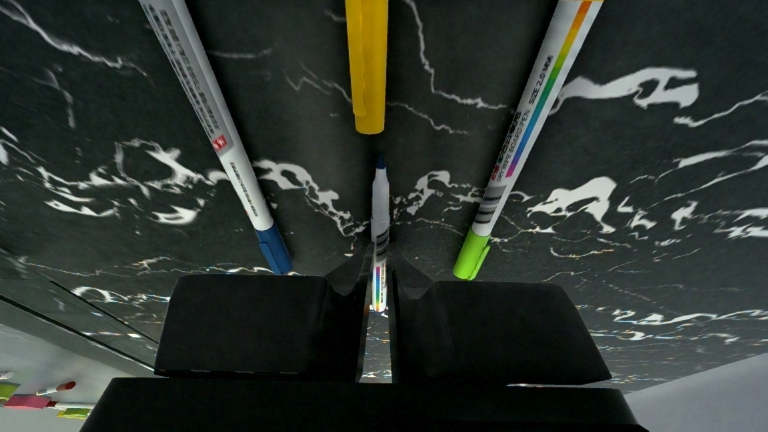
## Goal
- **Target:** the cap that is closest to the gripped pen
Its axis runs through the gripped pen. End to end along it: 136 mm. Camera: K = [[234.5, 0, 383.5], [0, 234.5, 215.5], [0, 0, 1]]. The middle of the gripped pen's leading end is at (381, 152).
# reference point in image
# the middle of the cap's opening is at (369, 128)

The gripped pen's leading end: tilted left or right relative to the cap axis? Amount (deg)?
0.3 deg right

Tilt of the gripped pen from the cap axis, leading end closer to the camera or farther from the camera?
farther

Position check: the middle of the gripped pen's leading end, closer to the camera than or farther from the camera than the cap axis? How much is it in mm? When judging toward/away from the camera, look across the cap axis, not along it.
4 mm farther

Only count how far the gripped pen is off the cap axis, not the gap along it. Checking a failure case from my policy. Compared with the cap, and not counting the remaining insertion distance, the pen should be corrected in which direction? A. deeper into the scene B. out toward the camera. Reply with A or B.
B
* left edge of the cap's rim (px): (357, 128)
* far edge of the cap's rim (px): (370, 123)
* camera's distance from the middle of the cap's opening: 9.7 cm
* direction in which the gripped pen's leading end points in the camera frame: [0.02, -0.76, -0.64]
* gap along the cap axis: 12 mm
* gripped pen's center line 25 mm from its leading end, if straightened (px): (380, 196)
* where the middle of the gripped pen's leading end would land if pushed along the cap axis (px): (381, 124)
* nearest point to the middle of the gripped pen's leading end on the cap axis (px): (370, 156)
